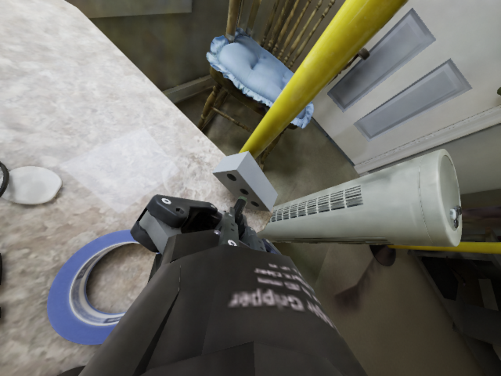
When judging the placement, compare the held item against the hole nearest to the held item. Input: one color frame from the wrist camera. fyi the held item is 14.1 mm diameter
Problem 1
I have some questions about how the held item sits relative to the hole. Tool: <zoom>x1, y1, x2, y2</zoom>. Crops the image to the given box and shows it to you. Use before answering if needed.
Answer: <zoom>190, 150, 290, 250</zoom>
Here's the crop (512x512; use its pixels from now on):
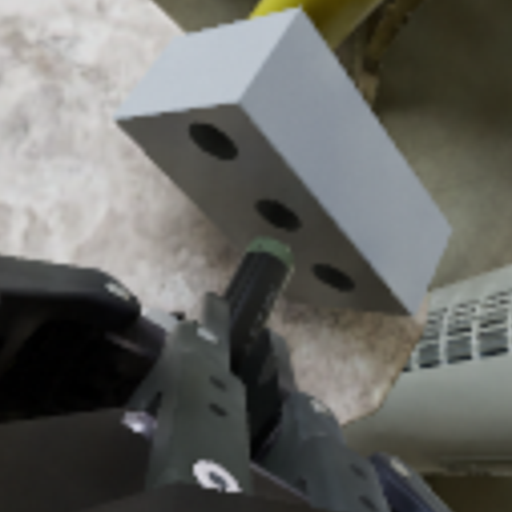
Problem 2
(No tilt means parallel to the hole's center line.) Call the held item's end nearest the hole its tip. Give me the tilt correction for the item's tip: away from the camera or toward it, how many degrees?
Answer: Toward the camera, 15°
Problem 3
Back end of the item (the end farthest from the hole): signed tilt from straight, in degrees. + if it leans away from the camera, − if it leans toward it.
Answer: -15°
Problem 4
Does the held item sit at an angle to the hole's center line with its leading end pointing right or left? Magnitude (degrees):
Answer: left, 2°
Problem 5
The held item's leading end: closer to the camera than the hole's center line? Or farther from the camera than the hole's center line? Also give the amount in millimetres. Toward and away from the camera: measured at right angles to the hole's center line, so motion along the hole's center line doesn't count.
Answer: Unclear from this view: probably between 9.0 mm closer and 3.0 mm farther. I'd look again from closer, or from another side.
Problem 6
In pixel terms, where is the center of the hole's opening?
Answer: (277, 215)
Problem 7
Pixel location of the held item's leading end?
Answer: (273, 251)
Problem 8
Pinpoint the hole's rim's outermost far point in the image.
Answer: (272, 224)
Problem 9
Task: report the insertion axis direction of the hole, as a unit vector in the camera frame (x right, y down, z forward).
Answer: [0.43, -0.77, 0.48]
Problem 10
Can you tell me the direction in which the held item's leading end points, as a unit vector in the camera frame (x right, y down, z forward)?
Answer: [0.32, -0.65, 0.69]
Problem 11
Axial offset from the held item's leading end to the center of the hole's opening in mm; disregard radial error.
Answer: 14.1 mm
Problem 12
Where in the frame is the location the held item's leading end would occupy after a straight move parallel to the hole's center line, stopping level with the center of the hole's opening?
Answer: (295, 213)
